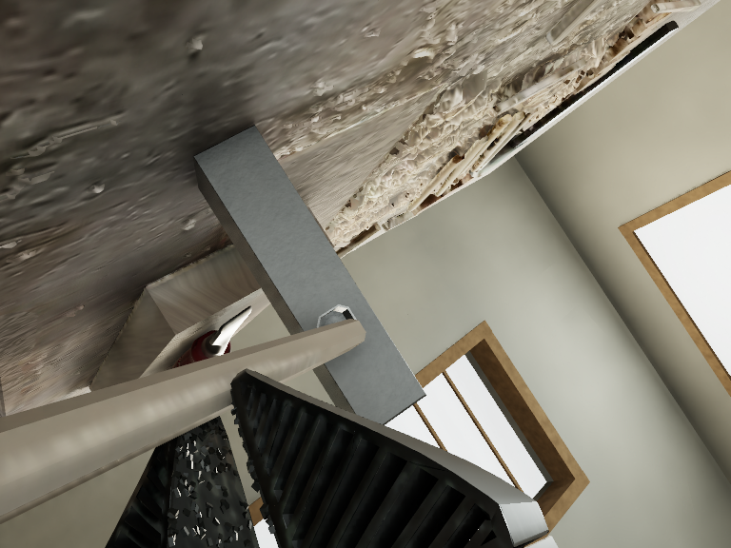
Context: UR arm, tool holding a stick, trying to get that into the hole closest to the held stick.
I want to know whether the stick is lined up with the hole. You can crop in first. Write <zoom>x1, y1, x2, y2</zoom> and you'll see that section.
<zoom>300, 280, 420, 400</zoom>
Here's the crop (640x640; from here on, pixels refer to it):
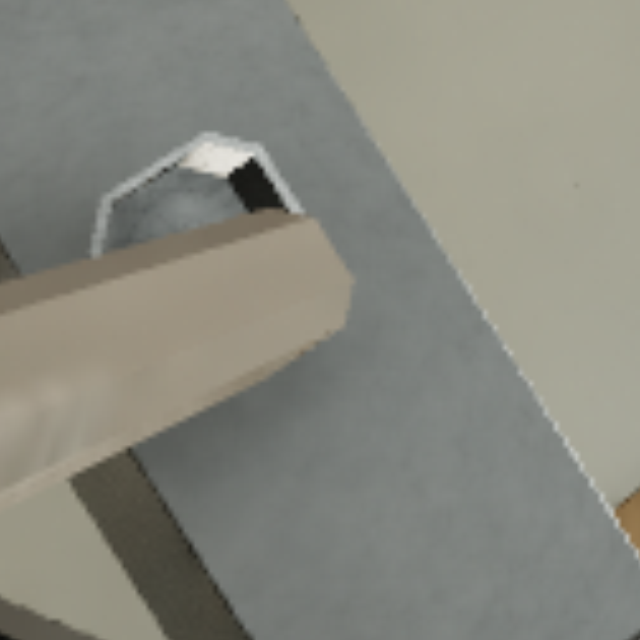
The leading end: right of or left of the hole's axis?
Right
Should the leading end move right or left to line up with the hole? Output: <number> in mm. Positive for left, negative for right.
1.7
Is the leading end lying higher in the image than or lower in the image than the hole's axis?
Lower
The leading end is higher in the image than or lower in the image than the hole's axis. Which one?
Lower
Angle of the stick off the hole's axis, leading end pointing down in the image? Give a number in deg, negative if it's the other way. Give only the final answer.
-10
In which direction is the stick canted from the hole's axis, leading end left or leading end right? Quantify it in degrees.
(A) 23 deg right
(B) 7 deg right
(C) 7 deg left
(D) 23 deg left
A
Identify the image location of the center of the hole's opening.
(200, 238)
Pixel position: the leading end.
(265, 294)
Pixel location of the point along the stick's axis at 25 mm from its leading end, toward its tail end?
(156, 336)
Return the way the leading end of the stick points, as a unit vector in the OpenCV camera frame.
[0.21, 0.01, 0.98]
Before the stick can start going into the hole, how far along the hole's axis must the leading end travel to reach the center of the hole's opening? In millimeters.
Unclear from nearly end-on: roughly 11 to 33 mm. A side view would settle it.
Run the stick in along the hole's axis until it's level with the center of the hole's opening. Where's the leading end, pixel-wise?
(226, 312)
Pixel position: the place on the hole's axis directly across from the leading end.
(237, 215)
